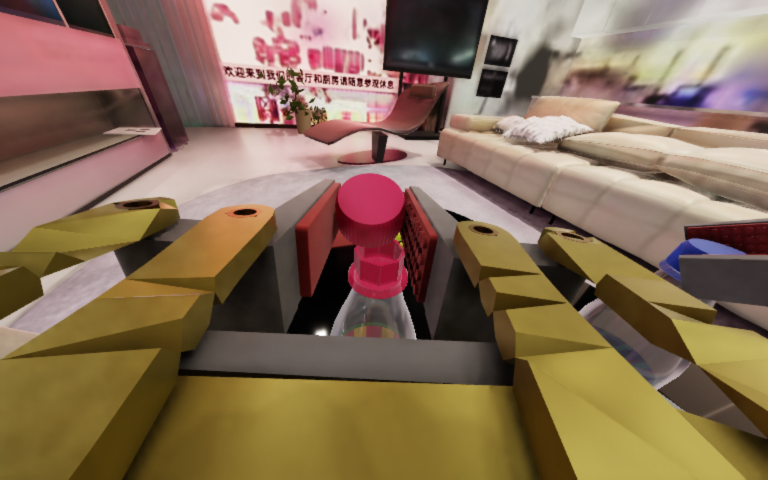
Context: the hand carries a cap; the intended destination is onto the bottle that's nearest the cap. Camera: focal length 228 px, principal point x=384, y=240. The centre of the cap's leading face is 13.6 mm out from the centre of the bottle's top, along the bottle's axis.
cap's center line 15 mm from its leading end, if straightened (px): x=371, y=189
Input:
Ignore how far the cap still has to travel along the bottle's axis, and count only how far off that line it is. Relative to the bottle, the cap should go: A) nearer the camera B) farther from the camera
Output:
A
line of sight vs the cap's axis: 34.9°
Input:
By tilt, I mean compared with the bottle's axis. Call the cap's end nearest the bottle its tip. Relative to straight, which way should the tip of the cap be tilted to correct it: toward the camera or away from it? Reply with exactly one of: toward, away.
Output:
toward
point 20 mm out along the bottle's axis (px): x=382, y=212
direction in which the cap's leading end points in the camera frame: [-0.08, 0.50, 0.86]
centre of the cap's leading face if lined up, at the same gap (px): x=381, y=225
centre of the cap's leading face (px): x=370, y=219
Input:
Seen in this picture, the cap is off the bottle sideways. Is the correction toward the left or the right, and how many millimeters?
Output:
Toward the right, 5.5 mm
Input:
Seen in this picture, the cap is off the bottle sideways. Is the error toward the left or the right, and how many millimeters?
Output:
Toward the left, 5.5 mm
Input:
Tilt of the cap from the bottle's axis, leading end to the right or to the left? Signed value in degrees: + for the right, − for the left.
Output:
-1.1
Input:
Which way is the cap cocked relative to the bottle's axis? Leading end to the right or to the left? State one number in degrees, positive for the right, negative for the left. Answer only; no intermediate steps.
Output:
-1.1
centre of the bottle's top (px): x=379, y=249
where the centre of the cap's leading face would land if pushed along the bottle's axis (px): x=369, y=243
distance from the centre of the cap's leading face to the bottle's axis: 7.3 mm
